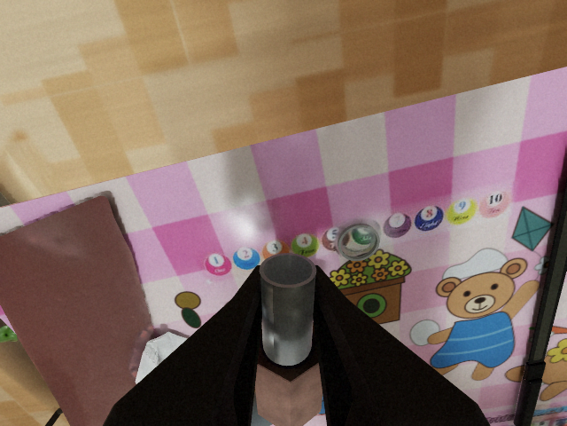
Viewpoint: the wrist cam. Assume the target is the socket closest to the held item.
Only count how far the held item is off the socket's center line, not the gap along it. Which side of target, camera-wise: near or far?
Near.
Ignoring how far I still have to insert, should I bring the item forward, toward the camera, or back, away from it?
I should bring it back.
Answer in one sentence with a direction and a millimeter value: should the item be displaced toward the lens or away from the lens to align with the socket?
It should be displaced 3.1 mm away from the lens.
